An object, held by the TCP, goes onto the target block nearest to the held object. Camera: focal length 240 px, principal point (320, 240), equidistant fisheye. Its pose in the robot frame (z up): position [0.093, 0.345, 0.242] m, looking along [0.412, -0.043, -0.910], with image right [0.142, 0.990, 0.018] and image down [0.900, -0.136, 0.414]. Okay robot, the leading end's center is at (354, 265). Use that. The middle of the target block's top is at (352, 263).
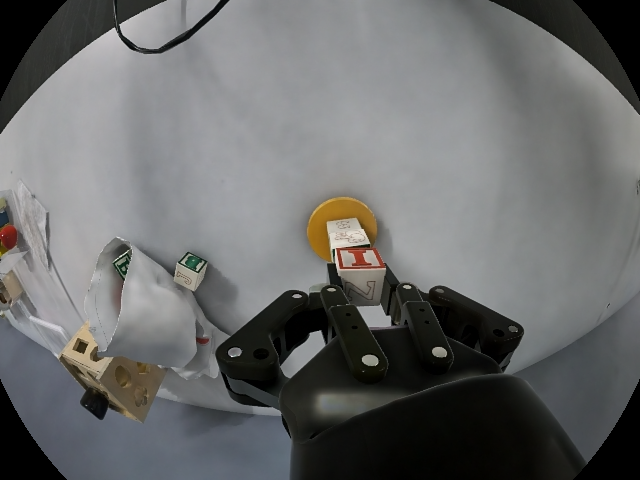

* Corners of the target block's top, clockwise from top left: (331, 248), (370, 243), (372, 276), (335, 281)
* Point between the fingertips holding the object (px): (355, 276)
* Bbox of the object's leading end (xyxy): [333, 247, 376, 282]
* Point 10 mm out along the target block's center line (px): (354, 269)
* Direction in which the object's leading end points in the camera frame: [-0.02, -0.41, 0.91]
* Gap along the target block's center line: 0.79 cm
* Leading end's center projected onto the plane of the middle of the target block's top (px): (352, 260)
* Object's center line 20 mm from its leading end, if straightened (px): (358, 280)
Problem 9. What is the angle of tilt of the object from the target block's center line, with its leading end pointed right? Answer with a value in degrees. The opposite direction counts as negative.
0
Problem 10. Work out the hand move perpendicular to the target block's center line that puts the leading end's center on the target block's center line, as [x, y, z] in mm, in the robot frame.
[2.5, -0.4, 0.0]
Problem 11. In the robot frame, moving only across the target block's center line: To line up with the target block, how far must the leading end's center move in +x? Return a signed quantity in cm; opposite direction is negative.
0.25
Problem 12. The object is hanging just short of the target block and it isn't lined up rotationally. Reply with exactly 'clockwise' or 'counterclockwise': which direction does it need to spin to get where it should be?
counterclockwise
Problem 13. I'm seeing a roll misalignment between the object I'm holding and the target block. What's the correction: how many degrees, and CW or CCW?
8° CCW
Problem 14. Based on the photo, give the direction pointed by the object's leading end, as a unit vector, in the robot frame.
[0.00, 0.00, -1.00]
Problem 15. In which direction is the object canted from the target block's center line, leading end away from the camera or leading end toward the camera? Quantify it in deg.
0°
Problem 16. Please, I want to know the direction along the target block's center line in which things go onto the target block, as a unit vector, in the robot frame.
[0.00, 0.00, -1.00]
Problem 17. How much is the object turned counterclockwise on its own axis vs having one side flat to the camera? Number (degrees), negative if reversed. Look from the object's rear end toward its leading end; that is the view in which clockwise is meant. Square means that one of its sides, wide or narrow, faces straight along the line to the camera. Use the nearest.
-18
